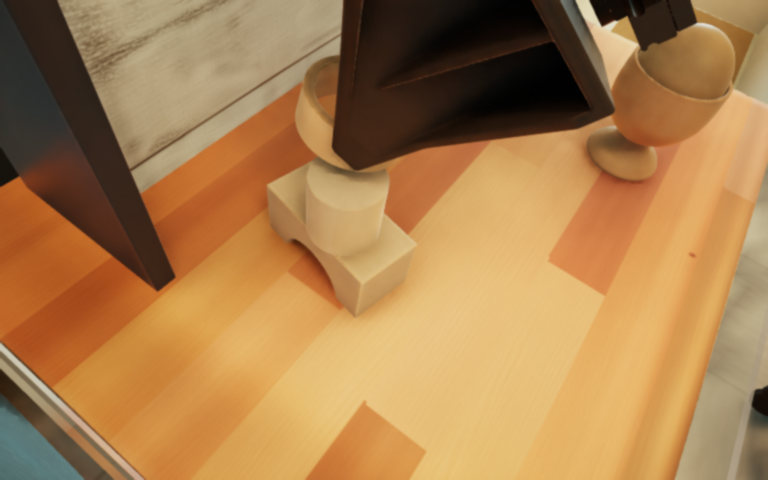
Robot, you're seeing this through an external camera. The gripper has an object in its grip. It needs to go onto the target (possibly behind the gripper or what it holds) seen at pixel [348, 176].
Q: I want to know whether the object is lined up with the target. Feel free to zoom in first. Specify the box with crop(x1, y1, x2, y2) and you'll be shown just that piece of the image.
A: crop(270, 50, 480, 260)
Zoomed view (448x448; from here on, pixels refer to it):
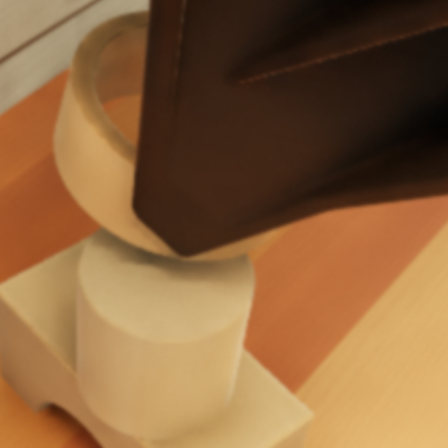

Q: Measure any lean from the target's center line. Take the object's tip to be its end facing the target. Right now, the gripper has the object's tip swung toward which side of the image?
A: Left

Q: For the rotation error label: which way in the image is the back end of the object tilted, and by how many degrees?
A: Right, 11°

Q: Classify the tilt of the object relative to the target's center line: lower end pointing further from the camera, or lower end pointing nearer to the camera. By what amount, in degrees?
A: further, 1 degree

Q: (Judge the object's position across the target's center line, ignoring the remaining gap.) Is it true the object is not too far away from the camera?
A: No

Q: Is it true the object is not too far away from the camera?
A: No
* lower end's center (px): [174, 166]
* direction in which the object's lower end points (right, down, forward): [-0.32, 0.52, 0.79]
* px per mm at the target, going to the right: 6.2
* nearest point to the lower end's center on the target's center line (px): [170, 240]
